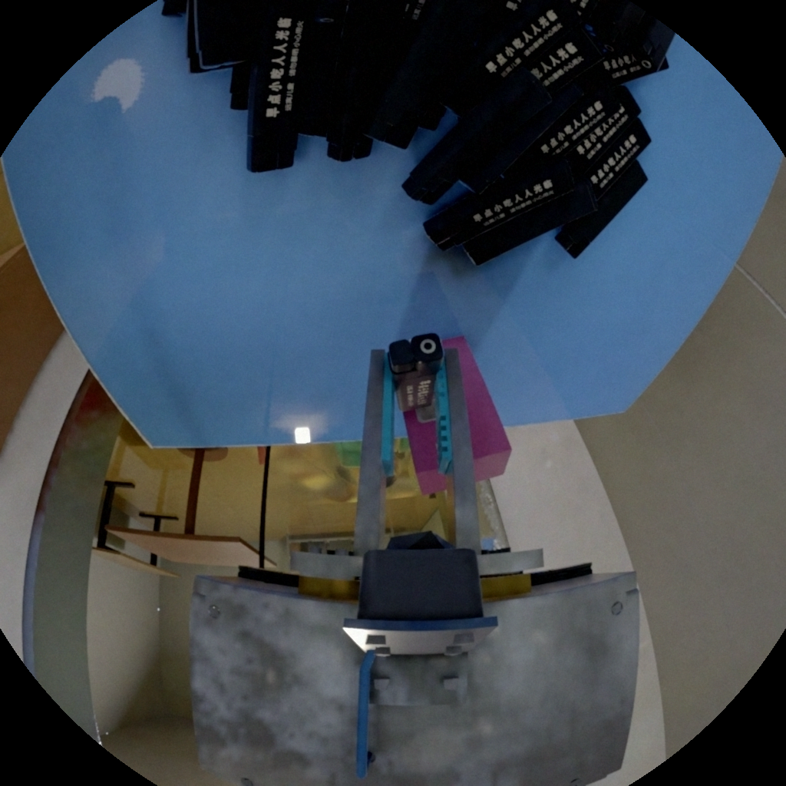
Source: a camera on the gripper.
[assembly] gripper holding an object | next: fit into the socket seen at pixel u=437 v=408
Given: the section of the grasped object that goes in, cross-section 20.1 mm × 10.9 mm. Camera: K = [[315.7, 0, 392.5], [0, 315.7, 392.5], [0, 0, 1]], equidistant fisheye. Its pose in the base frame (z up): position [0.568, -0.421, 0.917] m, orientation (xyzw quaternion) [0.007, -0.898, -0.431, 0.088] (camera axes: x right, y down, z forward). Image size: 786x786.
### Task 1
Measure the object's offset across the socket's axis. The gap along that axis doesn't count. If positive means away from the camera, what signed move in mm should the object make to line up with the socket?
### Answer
-5.2 mm
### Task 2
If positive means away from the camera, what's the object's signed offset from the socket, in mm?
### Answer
+5.2 mm
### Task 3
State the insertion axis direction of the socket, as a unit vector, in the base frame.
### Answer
[-0.27, 0.96, 0.00]
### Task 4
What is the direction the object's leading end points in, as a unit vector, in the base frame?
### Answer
[-0.21, 0.90, -0.38]
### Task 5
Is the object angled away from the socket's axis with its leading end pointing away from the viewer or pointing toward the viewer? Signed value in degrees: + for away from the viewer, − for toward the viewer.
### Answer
+22.4
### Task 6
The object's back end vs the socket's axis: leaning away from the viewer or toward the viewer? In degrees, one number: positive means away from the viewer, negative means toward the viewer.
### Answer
-22.4
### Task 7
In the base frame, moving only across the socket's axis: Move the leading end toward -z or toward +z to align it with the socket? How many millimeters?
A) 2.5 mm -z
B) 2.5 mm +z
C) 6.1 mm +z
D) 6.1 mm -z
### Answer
C
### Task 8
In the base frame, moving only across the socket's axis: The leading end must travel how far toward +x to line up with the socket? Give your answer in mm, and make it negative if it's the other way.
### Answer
-11.5
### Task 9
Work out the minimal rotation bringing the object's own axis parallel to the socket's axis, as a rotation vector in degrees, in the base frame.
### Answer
[22, 6, 2]
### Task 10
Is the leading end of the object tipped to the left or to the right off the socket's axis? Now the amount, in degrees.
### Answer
left, 4.1 degrees
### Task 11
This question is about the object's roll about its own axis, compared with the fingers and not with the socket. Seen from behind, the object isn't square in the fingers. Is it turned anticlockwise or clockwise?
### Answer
anticlockwise
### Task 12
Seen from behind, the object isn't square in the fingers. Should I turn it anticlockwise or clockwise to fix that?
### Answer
clockwise
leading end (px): (414, 400)
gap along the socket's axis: 4.8 mm
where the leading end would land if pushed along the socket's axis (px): (415, 405)
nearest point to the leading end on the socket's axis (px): (436, 404)
